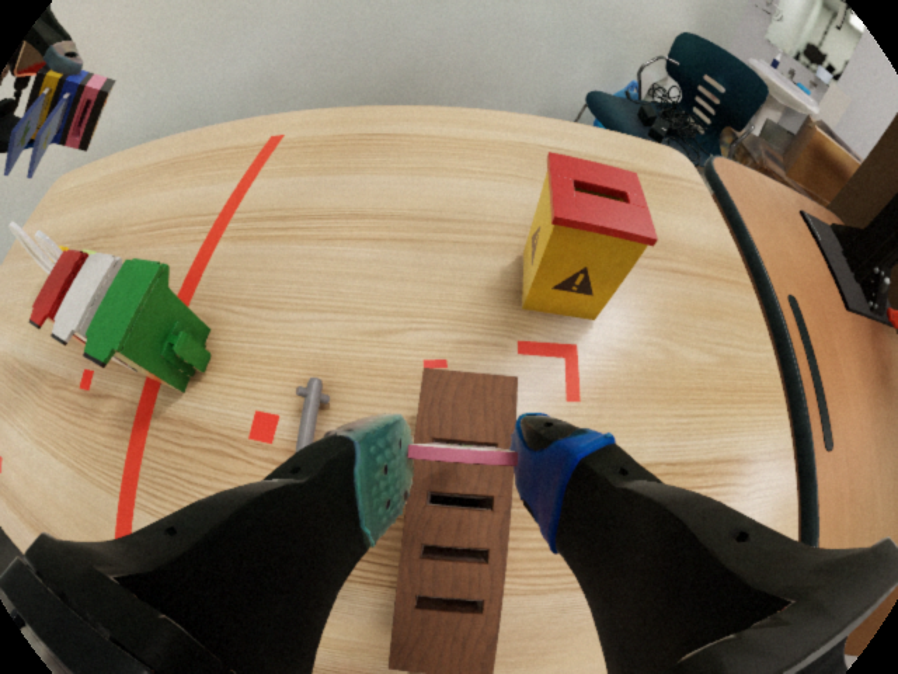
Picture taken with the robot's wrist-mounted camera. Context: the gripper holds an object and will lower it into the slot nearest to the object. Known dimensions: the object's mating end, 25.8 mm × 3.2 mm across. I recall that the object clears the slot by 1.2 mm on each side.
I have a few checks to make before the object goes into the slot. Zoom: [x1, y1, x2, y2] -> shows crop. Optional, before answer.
[390, 310, 550, 470]
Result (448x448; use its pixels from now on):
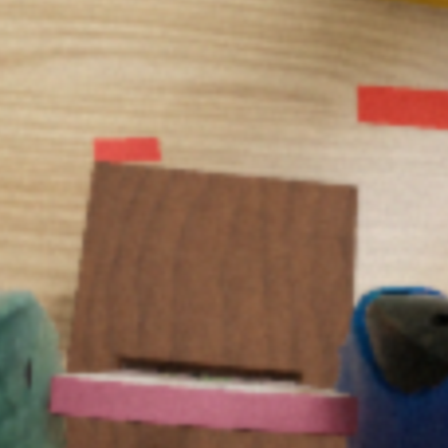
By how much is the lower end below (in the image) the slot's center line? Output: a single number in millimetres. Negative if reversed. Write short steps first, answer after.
Lower end at [207, 386], slot at [208, 386]
Gap along the axis ≈ 1.9 mm
Pushed straight in, it lands at [206, 388]
Its miss has a component of 1.7 px toward the bottom of the picture
Scale that way ≈ 6.1 px/mm
Offset = 1.7 / 6.1 = 0.3 mm
Answer: +0.3
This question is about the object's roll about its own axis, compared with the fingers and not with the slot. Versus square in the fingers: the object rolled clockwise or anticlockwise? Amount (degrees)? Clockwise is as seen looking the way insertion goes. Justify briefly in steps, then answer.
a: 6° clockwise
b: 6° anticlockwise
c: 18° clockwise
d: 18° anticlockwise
Across its lower end, its midline runs from [126, 380] to [289, 391]
Square in the fingers, that would run from [126, 388] to [289, 383]
So it's rolled about 6° clockwise
Answer: a
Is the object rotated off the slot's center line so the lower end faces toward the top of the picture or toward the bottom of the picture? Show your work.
Lower end at [207, 386]
50 mm back along its center line: [205, 397]
If it were straight, that would be at [239, 318]
The difference has a component of 76.9 px toward the bottom of the picture
At about 8.88 px/mm, that's 76.9 / 8.88 = 8.7 mm
Its top leans asin(8.7 / 50) = 10° that way, so its lower end points toward the top of the picture
Answer: Up
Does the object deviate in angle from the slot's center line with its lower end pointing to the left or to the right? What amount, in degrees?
Right, 4°
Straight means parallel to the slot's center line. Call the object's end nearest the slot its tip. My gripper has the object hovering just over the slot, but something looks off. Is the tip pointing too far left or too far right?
Too far right.
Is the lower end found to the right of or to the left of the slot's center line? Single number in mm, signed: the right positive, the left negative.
-0.3
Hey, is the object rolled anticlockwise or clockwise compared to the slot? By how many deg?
Anticlockwise, 1°
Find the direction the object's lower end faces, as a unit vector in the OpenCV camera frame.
[0.05, 0.28, 0.96]
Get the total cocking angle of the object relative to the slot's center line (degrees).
11°
